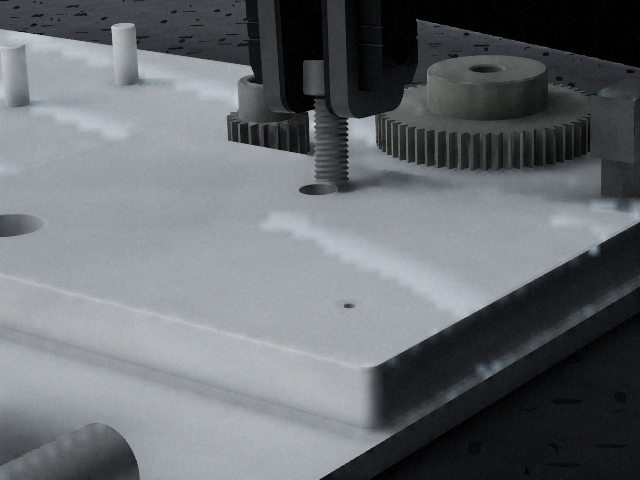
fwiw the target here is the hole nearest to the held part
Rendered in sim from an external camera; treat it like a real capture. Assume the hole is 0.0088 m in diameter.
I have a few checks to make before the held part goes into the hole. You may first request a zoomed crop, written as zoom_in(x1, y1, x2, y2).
zoom_in(270, 100, 390, 220)
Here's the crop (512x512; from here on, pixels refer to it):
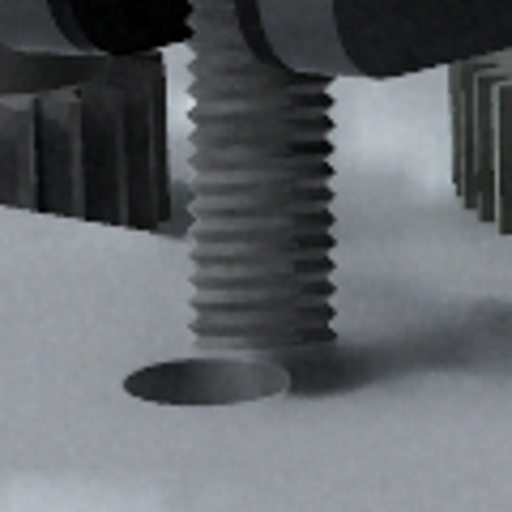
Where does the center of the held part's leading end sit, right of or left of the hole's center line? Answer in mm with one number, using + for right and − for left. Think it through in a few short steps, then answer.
Lower end at [262, 344], hole at [206, 380]
Gap along the axis ≈ 1.9 mm
Pushed straight in, it lands at [263, 378]
Its miss has a component of 56.8 px right
Scale that way ≈ 18.15 px/mm
Offset = 56.8 / 18.15 = 3.1 mm
Answer: 3.1
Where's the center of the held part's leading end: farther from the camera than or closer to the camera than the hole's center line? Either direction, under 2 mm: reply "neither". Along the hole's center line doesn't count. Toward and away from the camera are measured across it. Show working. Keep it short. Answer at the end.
Lower end at [262, 344], hole at [206, 380]
Gap along the axis ≈ 1.9 mm
Pushed straight in, it lands at [263, 378]
Its miss has a component of 0.3 px closer to the camera
Scale that way ≈ 5.3 px/mm
Offset = 0.3 / 5.3 = 0.1 mm
Answer: neither
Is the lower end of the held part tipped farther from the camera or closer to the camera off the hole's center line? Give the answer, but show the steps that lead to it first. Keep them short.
If it were straight, the held part would be seen about 73° from end-on
It's seen about 86° from end-on
Its top leans 86 - 73 = 13° farther from the camera, so its lower end points closer to the camera
Answer: Closer
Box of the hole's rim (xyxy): [125, 356, 288, 404]
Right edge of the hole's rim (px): [289, 377]
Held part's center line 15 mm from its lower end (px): [260, 71]
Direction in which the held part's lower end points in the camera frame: [0.01, 1.00, 0.10]
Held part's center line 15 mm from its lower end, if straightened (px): [253, 80]
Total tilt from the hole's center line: 13 degrees
